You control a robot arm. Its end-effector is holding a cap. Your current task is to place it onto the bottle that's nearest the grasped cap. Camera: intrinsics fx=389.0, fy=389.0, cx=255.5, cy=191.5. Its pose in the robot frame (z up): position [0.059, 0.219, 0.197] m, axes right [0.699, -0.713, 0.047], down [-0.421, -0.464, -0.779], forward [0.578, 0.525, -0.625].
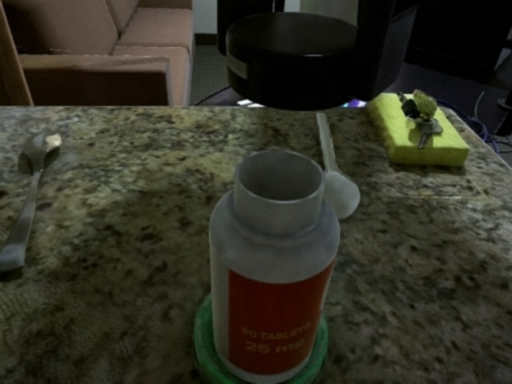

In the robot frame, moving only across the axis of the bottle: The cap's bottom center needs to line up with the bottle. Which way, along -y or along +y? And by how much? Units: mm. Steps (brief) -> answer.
Move right ≈ -1.2 mm, along [0.61, -0.79, 0.00]
Move to the far side ≈ -2.9 mm, along [0.79, 0.61, 0.00]
y: -1.2 × -0.79 + -2.9 × 0.61 = -0.8 mm
So: -y, 0.8 mm

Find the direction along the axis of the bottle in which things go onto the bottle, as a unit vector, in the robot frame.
[0.00, 0.00, -1.00]

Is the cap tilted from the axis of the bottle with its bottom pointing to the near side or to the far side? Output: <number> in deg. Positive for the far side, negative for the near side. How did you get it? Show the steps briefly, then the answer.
Bottom at (293, 80)
10 mm back along its center line: (297, 46)
If it were straight, that would be at (297, 46)
The difference has a component of 0.2 px to the near side
At about 1.16 px/mm, that's 0.2 / 1.16 = 0.2 mm
Its top leans asin(0.2 / 10) = 1° that way, so its bottom points to the far side
So: 1

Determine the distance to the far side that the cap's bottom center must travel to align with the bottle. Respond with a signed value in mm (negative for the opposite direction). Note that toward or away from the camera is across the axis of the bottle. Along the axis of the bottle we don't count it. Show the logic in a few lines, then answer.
Bottom at (293, 80), bottle at (279, 173)
Gap along the axis ≈ 32.9 mm
Pushed straight on, it lands at (283, 169)
Its miss has a component of 4.8 px to the far side
Scale that way ≈ 1.66 px/mm
Offset = 4.8 / 1.66 = 2.9 mm
So: -2.9

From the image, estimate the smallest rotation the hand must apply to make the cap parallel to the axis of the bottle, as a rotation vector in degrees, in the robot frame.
[0, 1, 0]
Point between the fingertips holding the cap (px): (302, 70)
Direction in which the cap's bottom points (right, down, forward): [-0.03, 0.77, 0.64]
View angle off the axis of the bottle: 54 degrees
